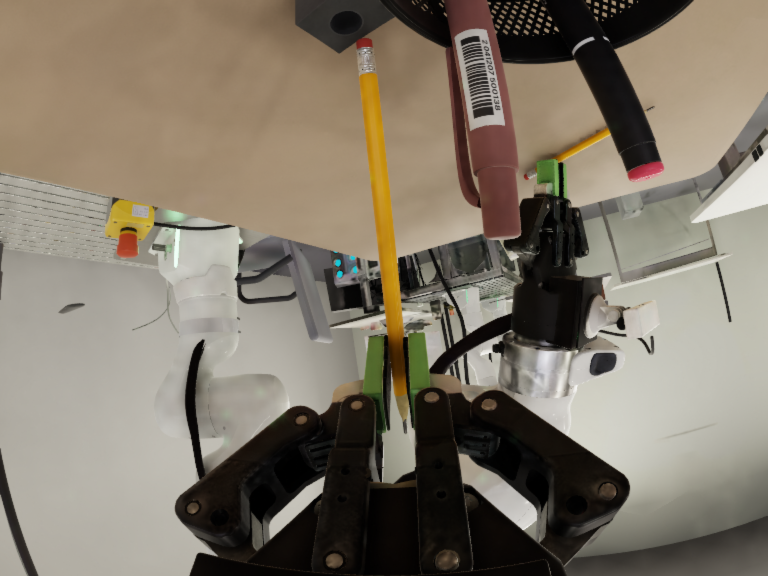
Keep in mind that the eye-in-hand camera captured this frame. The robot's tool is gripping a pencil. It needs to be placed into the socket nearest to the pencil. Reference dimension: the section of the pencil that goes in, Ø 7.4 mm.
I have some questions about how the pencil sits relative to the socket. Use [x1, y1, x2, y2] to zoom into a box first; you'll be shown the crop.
[300, 0, 440, 140]
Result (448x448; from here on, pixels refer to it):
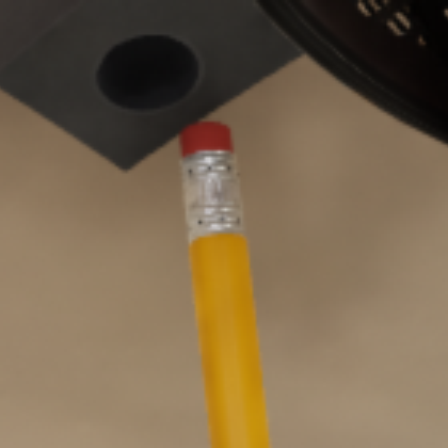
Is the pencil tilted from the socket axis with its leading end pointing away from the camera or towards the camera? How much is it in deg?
25 degrees towards
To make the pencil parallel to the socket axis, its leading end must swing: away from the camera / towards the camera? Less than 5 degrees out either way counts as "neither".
Away
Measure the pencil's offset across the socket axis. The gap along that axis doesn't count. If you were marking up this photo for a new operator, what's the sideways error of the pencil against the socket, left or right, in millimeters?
Right, 5.8 mm
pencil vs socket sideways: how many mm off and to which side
5.8 mm, right
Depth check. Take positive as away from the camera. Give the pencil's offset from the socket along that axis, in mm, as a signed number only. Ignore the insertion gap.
+9.1
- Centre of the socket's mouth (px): [148, 73]
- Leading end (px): [204, 130]
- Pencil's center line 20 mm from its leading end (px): [220, 265]
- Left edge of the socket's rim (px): [97, 83]
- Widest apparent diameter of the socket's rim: 103 px
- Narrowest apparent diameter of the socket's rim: 74 px
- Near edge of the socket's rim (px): [140, 35]
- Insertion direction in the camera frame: [-0.15, -0.97, 0.18]
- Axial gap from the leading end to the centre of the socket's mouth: 3.1 mm
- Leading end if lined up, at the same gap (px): [150, 87]
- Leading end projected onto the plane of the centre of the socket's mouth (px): [201, 116]
